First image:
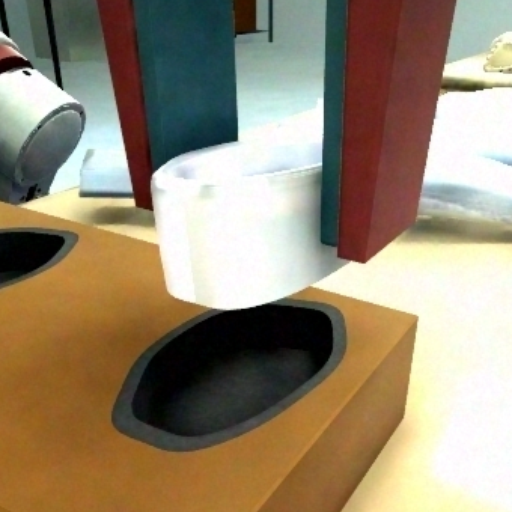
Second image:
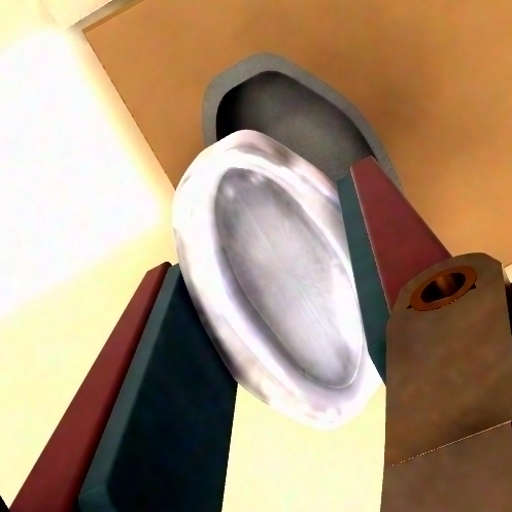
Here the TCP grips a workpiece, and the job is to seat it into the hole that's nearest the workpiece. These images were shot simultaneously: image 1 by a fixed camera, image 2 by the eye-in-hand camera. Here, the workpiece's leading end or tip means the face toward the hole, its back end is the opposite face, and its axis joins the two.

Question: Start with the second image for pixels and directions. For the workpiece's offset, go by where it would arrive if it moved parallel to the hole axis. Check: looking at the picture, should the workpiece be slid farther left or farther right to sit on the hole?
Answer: Farther right
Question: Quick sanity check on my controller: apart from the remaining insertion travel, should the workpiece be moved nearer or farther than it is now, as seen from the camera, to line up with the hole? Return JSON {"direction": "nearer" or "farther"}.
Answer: {"direction": "nearer"}
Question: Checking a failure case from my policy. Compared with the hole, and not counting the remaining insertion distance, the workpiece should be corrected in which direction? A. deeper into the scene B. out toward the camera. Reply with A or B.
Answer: B
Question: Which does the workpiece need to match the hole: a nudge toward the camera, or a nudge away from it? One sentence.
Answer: It needs a nudge toward the camera.
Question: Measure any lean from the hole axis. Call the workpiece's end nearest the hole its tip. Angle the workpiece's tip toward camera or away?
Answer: toward
